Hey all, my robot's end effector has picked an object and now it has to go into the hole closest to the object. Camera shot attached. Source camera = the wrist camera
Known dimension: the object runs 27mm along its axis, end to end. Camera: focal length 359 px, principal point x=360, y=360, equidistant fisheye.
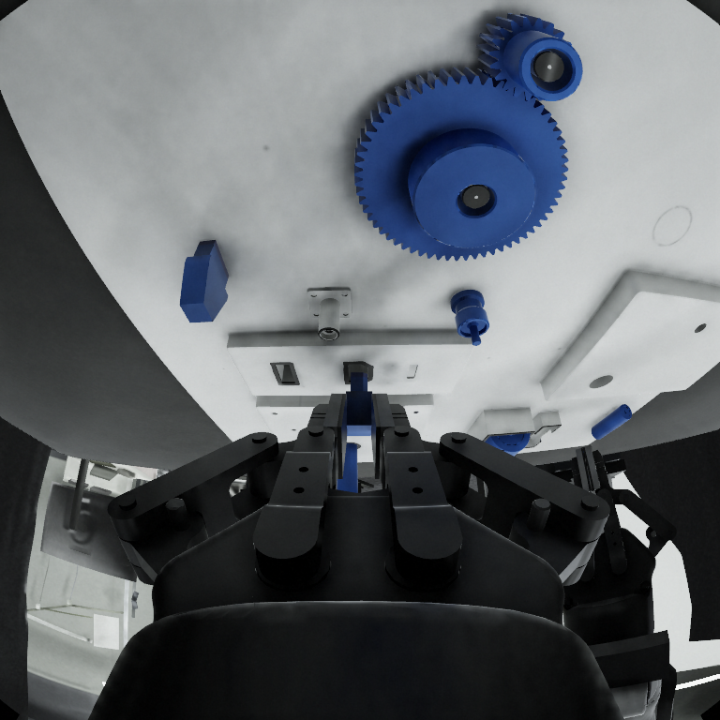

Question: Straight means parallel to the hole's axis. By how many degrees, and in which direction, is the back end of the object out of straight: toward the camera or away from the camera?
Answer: 7°, away from the camera

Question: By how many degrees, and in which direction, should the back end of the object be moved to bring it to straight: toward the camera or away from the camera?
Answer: 7°, toward the camera

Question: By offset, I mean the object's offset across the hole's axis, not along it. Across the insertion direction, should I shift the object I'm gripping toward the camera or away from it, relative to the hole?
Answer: I should shift it away from the camera.

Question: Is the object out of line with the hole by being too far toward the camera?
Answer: Yes
